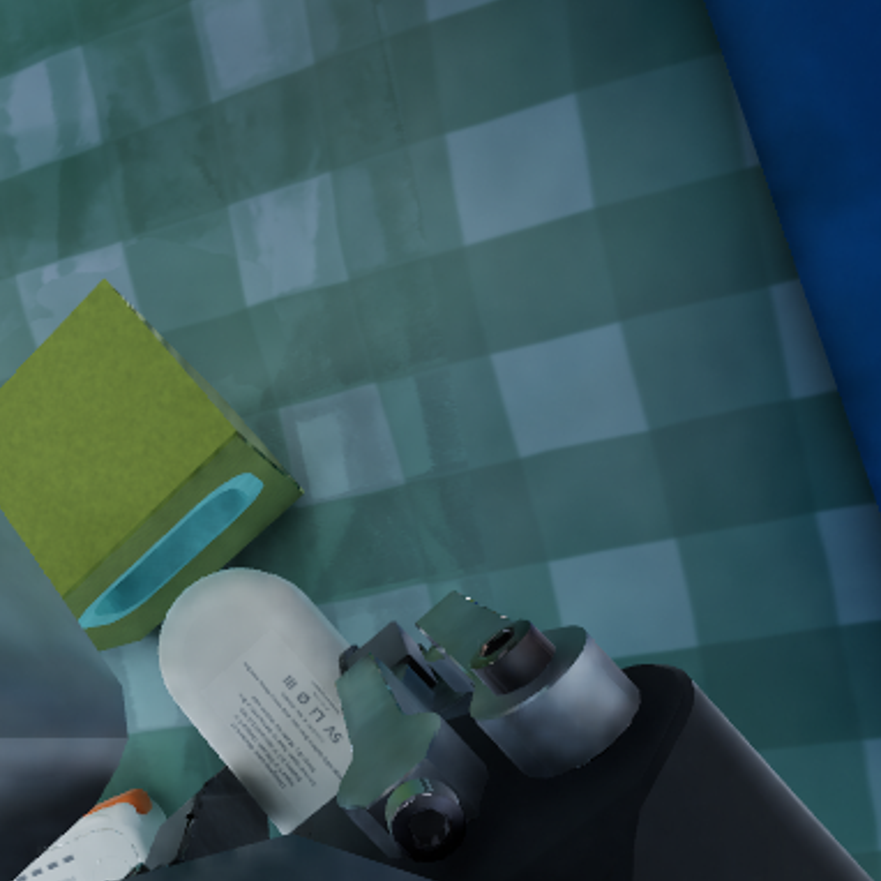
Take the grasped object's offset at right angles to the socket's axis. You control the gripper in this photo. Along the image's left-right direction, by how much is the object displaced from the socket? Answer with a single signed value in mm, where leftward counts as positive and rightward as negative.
+1.7 mm
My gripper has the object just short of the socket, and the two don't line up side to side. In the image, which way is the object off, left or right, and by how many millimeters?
Left, 1.7 mm
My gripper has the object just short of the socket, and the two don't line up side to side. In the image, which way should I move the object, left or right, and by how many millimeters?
Right, 1.7 mm
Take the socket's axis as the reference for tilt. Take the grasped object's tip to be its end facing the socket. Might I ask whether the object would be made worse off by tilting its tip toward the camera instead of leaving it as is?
No
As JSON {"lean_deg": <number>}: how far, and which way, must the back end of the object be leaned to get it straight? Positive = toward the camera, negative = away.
{"lean_deg": -5}
